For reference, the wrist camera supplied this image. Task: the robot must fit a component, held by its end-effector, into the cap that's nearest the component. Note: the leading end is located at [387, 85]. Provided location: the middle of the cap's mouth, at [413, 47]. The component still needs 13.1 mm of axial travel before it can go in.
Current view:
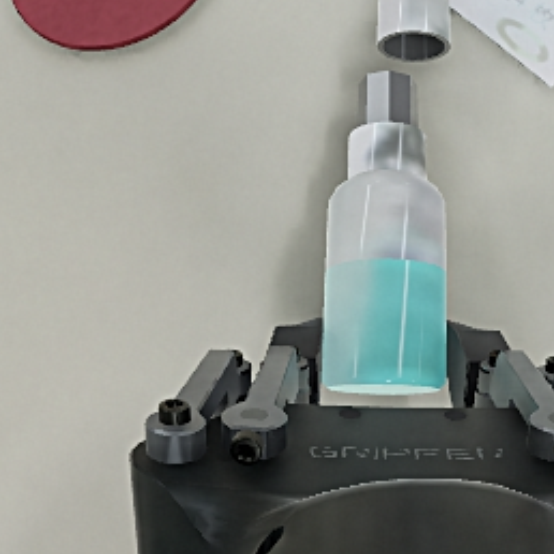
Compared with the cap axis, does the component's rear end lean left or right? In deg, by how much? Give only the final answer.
right, 1 degree
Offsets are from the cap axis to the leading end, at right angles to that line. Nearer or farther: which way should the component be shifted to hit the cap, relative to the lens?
Nearer
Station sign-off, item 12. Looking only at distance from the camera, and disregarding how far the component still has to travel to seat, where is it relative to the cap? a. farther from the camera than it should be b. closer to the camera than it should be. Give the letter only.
a
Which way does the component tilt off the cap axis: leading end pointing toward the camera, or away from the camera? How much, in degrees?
away, 7 degrees
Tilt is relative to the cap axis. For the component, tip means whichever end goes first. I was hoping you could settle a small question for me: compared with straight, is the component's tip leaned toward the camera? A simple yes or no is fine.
No
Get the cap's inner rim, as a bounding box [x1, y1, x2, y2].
[382, 33, 445, 59]
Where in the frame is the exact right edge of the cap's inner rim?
[445, 47]
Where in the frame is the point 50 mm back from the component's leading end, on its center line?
[386, 227]
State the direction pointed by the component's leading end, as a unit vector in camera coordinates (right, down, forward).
[0.04, -0.91, 0.41]
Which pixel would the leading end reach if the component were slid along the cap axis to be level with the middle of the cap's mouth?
[388, 50]
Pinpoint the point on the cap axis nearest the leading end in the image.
[413, 82]
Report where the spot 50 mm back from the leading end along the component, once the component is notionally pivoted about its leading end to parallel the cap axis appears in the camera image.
[383, 232]
